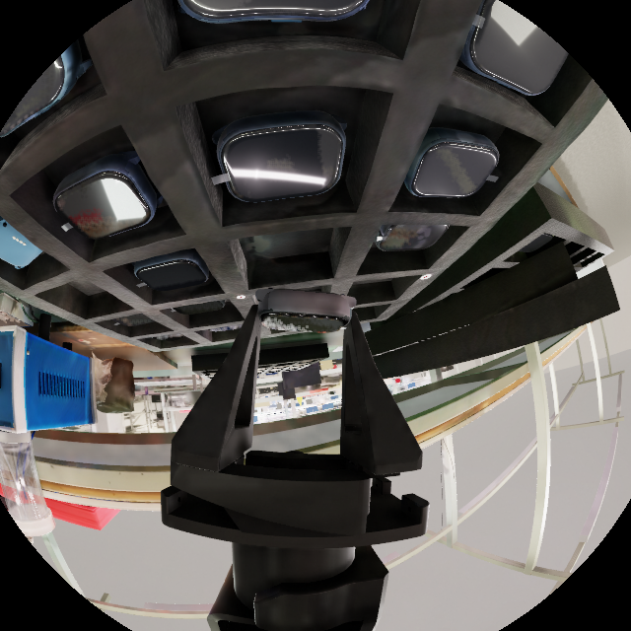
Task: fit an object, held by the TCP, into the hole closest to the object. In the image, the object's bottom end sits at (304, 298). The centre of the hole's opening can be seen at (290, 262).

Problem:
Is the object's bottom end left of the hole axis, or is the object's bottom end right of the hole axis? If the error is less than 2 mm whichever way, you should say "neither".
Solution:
Right
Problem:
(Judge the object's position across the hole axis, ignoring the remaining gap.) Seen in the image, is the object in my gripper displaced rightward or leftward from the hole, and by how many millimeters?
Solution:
Rightward, 4.4 mm
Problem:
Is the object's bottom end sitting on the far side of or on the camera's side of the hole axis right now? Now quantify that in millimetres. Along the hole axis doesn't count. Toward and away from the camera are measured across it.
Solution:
Far side, 0.1 mm
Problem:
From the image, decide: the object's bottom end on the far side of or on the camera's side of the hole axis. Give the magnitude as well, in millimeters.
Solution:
Far side, 0.1 mm
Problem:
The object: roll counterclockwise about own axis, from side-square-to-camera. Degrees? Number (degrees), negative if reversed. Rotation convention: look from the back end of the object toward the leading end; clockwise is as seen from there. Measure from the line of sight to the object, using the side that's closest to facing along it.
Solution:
-5
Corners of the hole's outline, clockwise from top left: (225, 240), (352, 225), (334, 278), (247, 289)
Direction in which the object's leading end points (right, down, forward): [0.04, -0.96, 0.27]
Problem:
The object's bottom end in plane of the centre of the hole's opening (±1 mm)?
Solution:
No
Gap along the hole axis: 22.4 mm
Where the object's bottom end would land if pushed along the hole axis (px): (298, 261)
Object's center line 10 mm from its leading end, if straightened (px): (307, 316)
